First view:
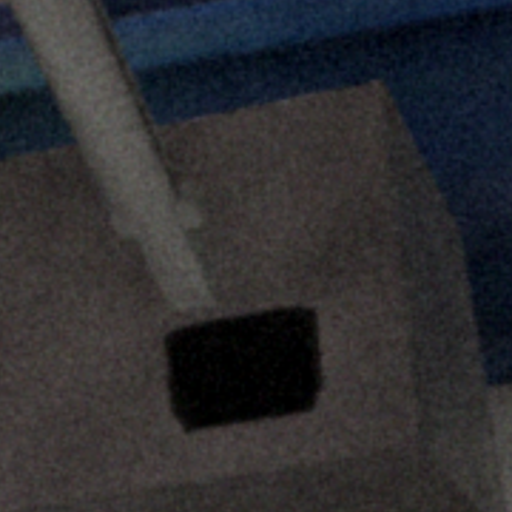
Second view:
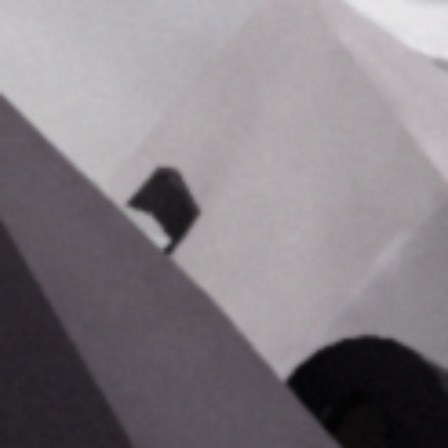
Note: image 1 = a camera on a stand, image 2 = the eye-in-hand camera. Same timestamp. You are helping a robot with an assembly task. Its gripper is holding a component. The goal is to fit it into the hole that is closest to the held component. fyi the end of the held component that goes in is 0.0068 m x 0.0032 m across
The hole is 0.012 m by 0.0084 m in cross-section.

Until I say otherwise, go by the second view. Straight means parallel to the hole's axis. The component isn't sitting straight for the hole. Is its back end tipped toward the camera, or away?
Toward

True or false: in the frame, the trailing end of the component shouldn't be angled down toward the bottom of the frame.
True

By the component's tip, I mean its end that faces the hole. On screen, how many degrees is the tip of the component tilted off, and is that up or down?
9°, up

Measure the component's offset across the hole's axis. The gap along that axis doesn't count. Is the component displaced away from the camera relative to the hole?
No
